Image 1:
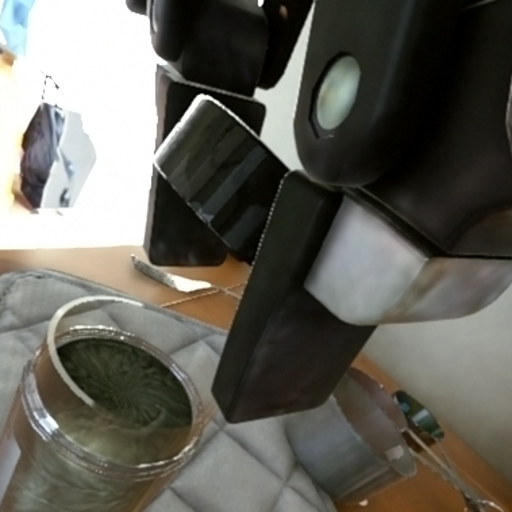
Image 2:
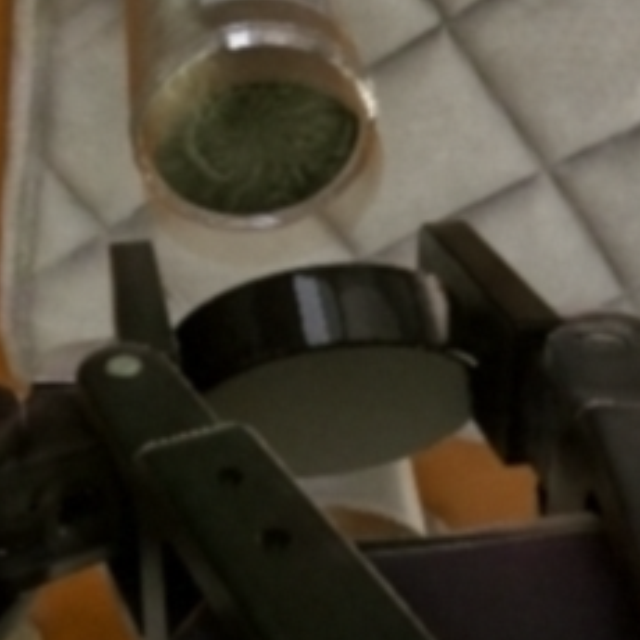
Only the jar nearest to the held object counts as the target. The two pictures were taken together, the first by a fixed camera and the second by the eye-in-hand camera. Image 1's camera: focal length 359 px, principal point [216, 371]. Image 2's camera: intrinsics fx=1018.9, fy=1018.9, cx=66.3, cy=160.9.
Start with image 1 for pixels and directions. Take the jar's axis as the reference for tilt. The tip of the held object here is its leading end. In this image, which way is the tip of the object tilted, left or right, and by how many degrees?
Left, 9.6 degrees
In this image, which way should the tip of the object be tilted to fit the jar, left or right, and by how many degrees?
Right, 9.6 degrees
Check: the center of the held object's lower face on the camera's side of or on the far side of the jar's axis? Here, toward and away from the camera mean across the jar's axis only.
far side
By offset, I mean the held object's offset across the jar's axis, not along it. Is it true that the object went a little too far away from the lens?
Yes
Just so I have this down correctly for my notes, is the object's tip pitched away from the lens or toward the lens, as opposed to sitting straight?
Toward
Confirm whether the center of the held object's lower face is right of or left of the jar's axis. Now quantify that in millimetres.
5 mm right
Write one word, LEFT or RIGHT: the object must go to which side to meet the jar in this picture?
LEFT
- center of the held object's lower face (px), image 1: [243, 248]
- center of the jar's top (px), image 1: [145, 356]
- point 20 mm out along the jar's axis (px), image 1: [188, 284]
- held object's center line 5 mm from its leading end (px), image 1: [261, 228]
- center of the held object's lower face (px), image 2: [309, 344]
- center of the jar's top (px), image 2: [261, 178]
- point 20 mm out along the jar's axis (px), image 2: [278, 257]
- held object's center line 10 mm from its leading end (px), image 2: [324, 405]
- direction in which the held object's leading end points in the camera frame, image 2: [-0.05, -0.77, 0.63]
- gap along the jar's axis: 29 mm
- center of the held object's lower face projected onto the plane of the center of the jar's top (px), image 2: [282, 220]
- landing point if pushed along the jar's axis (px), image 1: [177, 350]
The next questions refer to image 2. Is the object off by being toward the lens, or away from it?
Away from the lens, 10 mm.
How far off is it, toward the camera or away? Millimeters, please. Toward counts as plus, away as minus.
-10 mm
